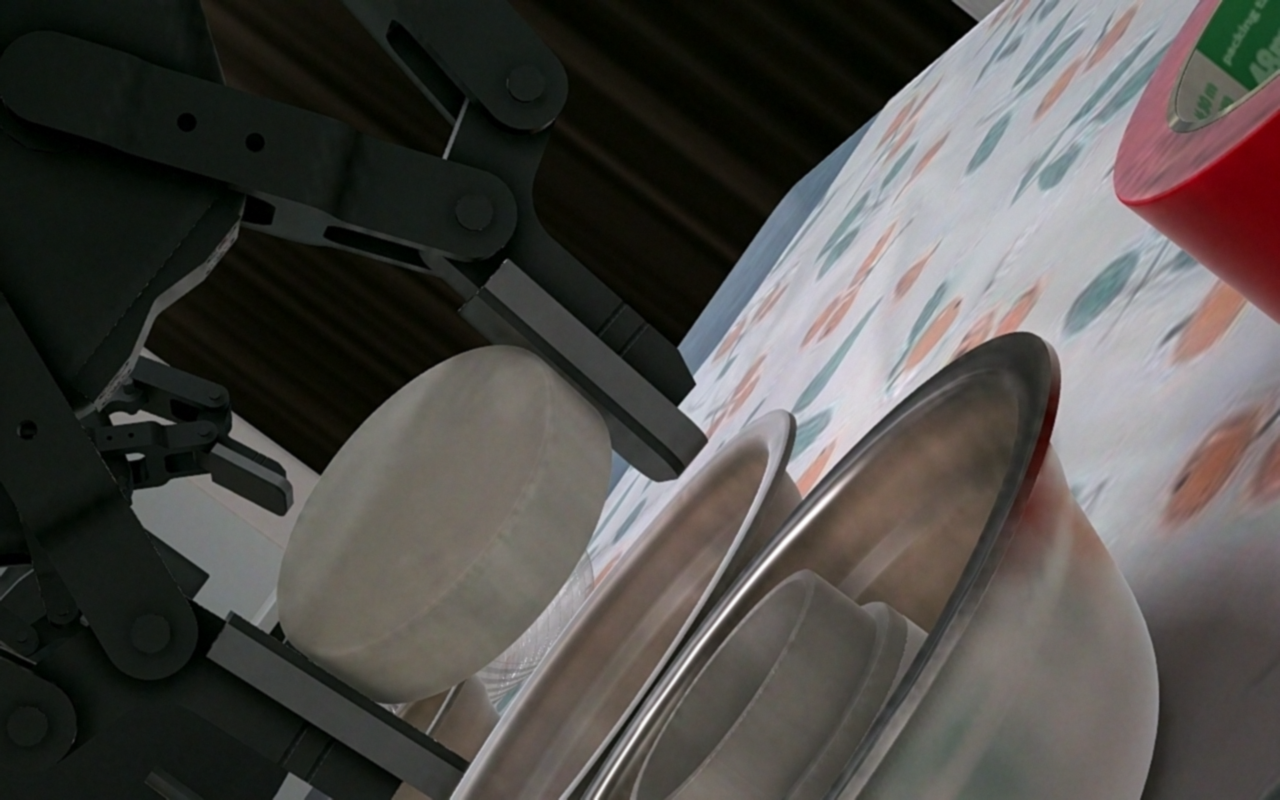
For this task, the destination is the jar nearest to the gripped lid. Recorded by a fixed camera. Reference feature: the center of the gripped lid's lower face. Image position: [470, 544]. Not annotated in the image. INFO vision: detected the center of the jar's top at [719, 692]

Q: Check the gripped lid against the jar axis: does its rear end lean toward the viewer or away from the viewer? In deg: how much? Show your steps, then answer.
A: If it were straight, the gripped lid would be seen about 86° from end-on
It's seen about 60° from end-on
Its rear end leans 86 - 60 = 26° toward the viewer, so its leading end points away from the viewer
So: 26 degrees toward

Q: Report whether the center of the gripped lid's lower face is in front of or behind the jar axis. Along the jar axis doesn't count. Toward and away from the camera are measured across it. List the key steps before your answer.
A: Leading end at [470, 544], jar at [719, 692]
Gap along the axis ≈ 40.6 mm
Pushed straight on, it lands at [705, 716]
Its miss has a component of 1.7 px toward the viewer
Scale that way ≈ 1.44 px/mm
Offset = 1.7 / 1.44 = 1.2 mm
So: In front

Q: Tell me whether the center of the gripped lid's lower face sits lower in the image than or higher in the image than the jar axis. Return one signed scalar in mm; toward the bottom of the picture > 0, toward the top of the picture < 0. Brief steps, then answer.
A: Leading end at [470, 544], jar at [719, 692]
Gap along the axis ≈ 40.6 mm
Pushed straight on, it lands at [705, 716]
Its miss has a component of 27.6 px toward the bottom of the picture
Scale that way ≈ 7.2 px/mm
Offset = 27.6 / 7.2 = 3.8 mm
So: +3.8

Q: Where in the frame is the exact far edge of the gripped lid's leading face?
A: [402, 488]

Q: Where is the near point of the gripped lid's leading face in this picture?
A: [547, 608]

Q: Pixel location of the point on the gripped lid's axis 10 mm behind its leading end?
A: [420, 503]

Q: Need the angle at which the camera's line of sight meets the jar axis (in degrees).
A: 79

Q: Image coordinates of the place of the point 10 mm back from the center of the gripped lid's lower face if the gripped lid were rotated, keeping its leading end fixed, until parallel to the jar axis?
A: [411, 501]
